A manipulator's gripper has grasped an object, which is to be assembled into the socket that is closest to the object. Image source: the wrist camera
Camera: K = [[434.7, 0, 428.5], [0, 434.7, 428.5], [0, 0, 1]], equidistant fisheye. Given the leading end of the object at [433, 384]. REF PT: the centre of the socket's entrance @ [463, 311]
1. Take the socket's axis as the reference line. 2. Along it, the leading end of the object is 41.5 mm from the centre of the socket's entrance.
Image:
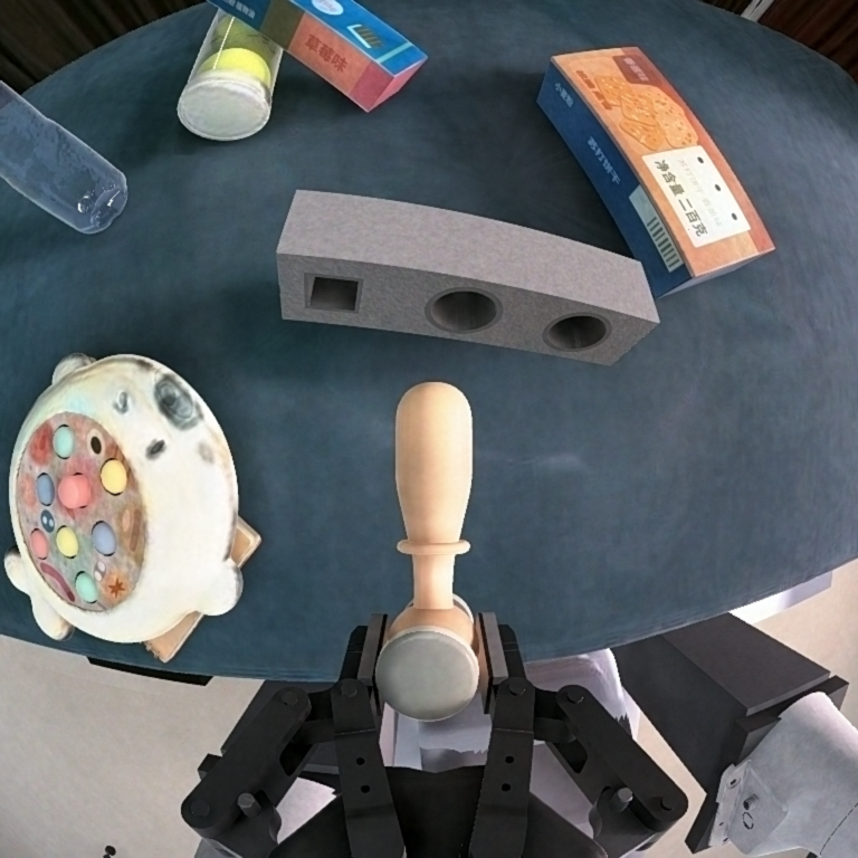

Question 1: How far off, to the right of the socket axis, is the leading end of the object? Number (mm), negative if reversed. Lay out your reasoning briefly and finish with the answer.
Leading end at [433, 384], socket at [463, 311]
Gap along the axis ≈ 41.5 mm
Pushed straight in, it lands at [434, 302]
Its miss has a component of 29.1 px left
Scale that way ≈ 2.19 px/mm
Offset = 29.1 / 2.19 = 13.3 mm
Final answer: -13.3
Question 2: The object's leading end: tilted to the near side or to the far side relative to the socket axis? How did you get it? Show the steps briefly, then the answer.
If it were straight, the object would be seen about 63° from end-on
It's seen about 74° from end-on
Its back end leans 74 - 63 = 11° to the far side, so its leading end points to the near side
Final answer: Near side
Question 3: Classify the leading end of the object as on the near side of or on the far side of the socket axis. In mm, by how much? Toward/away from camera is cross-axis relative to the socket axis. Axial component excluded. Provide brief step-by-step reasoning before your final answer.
Leading end at [433, 384], socket at [463, 311]
Gap along the axis ≈ 41.5 mm
Pushed straight in, it lands at [434, 302]
Its miss has a component of 9.2 px to the near side
Scale that way ≈ 1.32 px/mm
Offset = 9.2 / 1.32 = 7.0 mm
Final answer: Near side, 7.0 mm
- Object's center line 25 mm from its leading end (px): [433, 445]
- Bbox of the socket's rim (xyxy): [431, 291, 496, 330]
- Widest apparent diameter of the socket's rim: 66 px
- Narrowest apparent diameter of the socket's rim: 39 px
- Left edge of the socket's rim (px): [430, 312]
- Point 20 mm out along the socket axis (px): [465, 348]
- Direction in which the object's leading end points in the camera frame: [0.00, -0.98, 0.17]
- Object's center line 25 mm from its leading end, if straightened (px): [433, 442]
